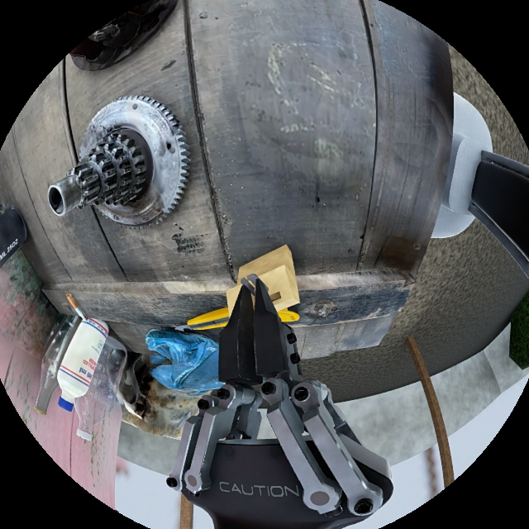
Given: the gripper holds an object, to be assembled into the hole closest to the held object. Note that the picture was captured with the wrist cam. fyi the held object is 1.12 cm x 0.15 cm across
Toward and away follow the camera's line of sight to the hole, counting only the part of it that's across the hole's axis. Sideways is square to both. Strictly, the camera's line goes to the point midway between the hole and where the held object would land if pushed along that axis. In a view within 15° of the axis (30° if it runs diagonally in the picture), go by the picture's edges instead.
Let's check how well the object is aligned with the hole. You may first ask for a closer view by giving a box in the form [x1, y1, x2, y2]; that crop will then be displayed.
[220, 240, 320, 340]
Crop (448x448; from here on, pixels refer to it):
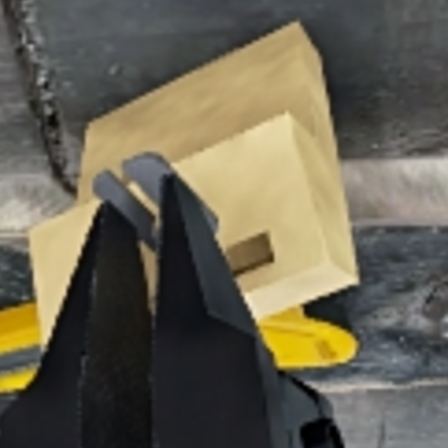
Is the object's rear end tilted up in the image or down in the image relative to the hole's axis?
up
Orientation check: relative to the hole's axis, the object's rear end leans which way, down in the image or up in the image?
up
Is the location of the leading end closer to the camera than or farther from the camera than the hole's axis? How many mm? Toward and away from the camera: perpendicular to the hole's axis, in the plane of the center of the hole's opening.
0 mm
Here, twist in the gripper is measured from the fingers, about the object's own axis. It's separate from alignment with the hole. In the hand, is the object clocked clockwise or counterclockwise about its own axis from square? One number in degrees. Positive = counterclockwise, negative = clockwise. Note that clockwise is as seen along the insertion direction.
-1
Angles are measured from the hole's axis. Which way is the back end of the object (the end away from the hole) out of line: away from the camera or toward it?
Away from the camera
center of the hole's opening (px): x=229, y=262
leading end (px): x=192, y=242
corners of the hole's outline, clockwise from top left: x=185, y=263, x=267, y=230, x=275, y=261, x=191, y=294
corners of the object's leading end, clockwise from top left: x=161, y=251, x=223, y=225, x=224, y=233, x=161, y=259
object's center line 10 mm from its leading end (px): x=155, y=204
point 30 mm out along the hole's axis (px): x=124, y=205
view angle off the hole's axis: 31°
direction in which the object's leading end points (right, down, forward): [0.51, 0.62, 0.59]
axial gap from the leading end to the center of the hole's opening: 11 mm
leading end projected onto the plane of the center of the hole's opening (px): x=226, y=261
